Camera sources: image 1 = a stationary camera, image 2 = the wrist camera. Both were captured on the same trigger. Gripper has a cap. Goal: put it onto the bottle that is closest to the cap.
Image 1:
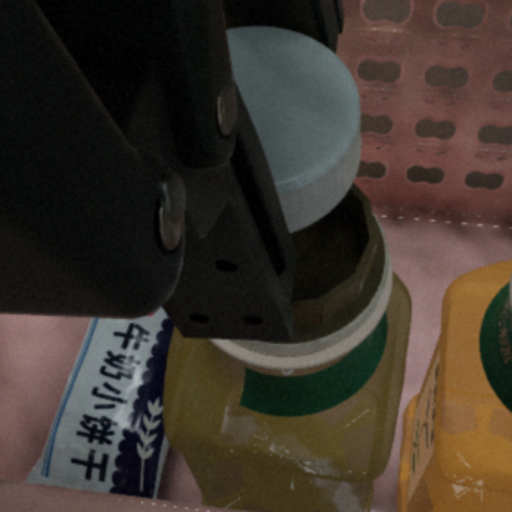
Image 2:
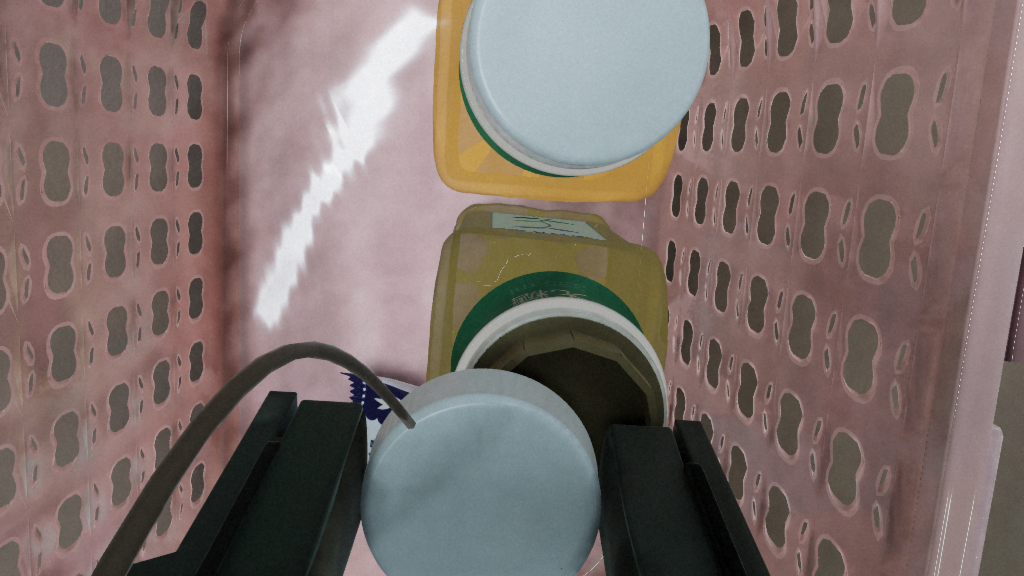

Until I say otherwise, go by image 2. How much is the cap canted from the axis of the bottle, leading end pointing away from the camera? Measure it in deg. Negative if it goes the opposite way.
-1
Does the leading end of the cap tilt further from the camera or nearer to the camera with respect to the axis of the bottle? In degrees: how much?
1° nearer
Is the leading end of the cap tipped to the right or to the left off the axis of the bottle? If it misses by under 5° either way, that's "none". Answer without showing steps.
none
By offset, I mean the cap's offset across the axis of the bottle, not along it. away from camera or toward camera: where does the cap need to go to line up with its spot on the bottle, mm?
toward camera, 5 mm
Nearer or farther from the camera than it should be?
farther
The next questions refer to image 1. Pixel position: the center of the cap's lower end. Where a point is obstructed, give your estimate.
[255, 151]
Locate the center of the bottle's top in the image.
[285, 229]
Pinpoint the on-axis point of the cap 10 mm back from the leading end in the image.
[251, 115]
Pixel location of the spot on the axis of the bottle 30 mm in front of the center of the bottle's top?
[281, 120]
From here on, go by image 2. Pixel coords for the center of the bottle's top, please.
[566, 433]
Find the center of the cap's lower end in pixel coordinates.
[482, 477]
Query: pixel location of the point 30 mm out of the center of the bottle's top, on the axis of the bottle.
[587, 511]
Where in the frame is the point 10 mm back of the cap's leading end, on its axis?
[481, 504]
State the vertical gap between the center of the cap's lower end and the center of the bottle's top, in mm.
3
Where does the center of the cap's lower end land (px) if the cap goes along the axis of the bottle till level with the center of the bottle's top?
[483, 469]
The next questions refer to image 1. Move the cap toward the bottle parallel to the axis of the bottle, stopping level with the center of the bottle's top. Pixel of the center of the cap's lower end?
[256, 162]
